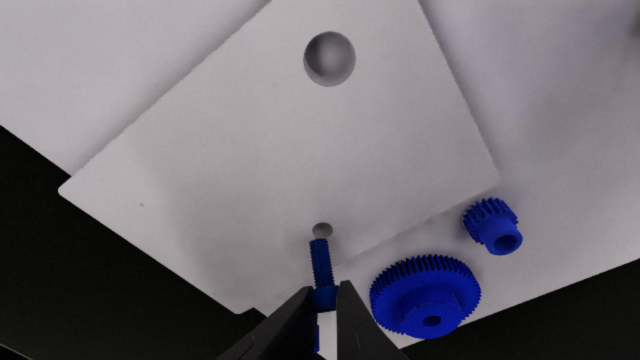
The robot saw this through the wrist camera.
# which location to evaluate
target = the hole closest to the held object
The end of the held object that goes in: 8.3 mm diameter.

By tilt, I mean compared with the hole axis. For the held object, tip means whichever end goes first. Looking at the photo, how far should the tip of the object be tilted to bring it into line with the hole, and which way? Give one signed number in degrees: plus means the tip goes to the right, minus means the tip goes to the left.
7°

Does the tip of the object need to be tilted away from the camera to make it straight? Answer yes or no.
yes

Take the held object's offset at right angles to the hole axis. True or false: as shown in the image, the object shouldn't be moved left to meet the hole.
True

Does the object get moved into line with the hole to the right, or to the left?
right

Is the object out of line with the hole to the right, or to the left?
left
